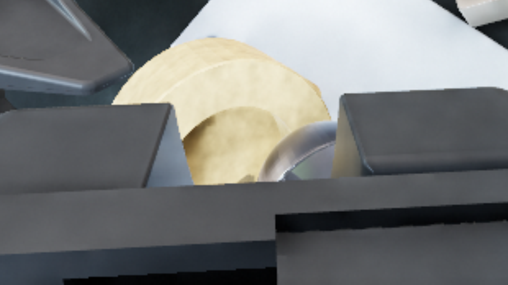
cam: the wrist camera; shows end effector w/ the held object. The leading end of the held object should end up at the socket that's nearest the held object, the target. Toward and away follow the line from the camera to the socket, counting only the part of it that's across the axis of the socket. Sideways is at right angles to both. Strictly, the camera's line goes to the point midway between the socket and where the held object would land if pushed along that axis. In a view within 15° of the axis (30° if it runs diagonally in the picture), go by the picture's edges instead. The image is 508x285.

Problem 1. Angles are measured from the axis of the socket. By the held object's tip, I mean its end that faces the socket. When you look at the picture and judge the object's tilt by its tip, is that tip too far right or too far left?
The tip is too far right.
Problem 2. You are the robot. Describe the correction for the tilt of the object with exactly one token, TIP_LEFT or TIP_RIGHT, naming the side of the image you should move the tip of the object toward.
TIP_LEFT
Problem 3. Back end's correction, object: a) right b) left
a
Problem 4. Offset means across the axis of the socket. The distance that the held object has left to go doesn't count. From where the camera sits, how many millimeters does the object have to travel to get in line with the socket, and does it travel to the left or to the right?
23.2 mm, to the left
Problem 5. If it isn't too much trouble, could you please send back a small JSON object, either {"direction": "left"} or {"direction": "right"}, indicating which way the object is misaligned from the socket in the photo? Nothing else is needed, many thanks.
{"direction": "right"}
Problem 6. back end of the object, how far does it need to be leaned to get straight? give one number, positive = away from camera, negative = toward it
-7°
